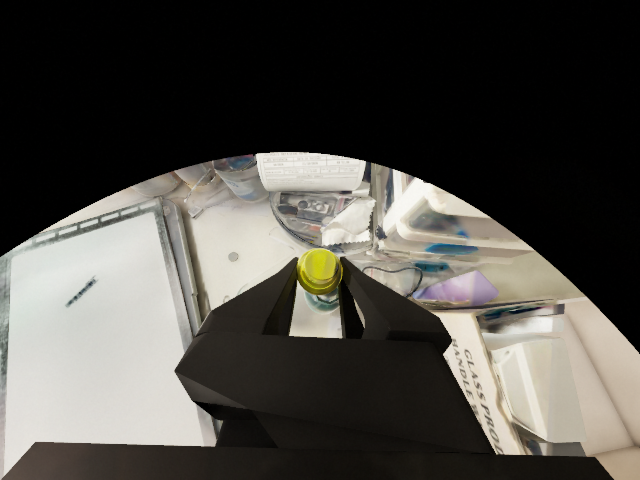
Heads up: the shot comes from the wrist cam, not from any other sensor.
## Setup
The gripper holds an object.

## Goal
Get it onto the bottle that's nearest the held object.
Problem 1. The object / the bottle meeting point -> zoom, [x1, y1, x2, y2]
[250, 220, 360, 330]
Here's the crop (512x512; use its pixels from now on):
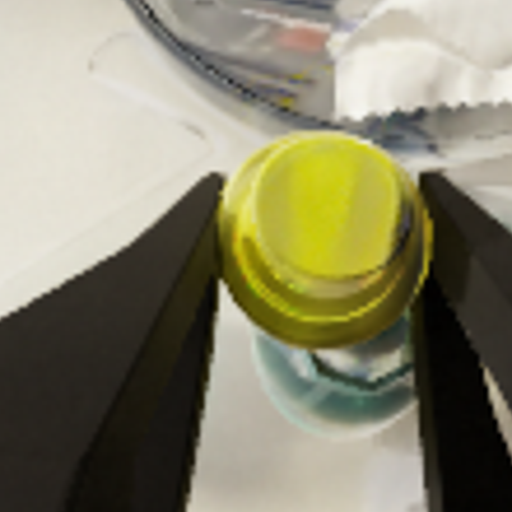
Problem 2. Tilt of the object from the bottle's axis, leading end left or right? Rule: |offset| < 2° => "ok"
ok
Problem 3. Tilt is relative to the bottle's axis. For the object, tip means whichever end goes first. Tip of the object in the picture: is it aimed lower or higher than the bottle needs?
higher
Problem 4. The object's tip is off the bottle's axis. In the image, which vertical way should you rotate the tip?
Down
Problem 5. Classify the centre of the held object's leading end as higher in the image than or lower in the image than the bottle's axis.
higher
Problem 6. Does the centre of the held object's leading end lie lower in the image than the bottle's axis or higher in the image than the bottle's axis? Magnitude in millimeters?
higher, 8.1 mm
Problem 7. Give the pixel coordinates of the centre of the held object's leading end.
[316, 254]
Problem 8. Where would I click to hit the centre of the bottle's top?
[365, 315]
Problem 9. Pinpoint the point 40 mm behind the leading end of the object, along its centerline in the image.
[328, 219]
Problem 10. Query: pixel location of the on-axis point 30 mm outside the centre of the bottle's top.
[388, 287]
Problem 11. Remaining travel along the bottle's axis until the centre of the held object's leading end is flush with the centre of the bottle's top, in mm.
Unclear from nearly end-on: probably 5 to 20 mm. A side view would settle it.
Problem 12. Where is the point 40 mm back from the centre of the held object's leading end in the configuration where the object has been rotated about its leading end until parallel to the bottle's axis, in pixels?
[333, 189]
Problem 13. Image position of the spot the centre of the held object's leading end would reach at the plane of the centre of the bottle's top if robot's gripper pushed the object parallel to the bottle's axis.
[314, 264]
